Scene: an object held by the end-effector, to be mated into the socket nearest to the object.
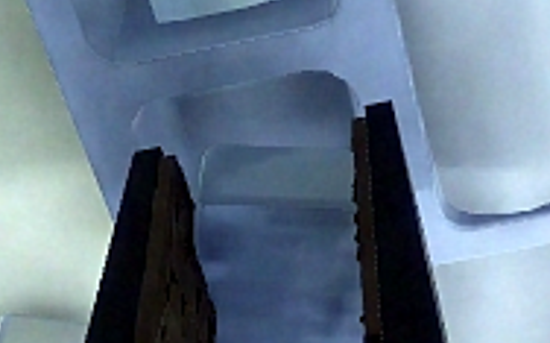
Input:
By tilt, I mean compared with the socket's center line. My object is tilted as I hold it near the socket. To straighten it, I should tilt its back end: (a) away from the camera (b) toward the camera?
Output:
a
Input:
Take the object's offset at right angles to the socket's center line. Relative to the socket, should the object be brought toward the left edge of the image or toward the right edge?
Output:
It should be brought toward the left edge.
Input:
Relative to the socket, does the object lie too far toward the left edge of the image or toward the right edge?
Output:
It lies too far toward the right edge.
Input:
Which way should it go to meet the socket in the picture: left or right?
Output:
Left
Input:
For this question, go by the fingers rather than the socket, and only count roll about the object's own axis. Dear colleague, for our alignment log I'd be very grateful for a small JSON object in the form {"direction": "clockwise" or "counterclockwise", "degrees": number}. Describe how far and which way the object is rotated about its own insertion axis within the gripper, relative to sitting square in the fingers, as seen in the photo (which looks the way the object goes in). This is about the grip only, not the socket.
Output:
{"direction": "clockwise", "degrees": 16}
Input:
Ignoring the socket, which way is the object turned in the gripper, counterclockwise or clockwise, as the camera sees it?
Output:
It's turned clockwise in the gripper.
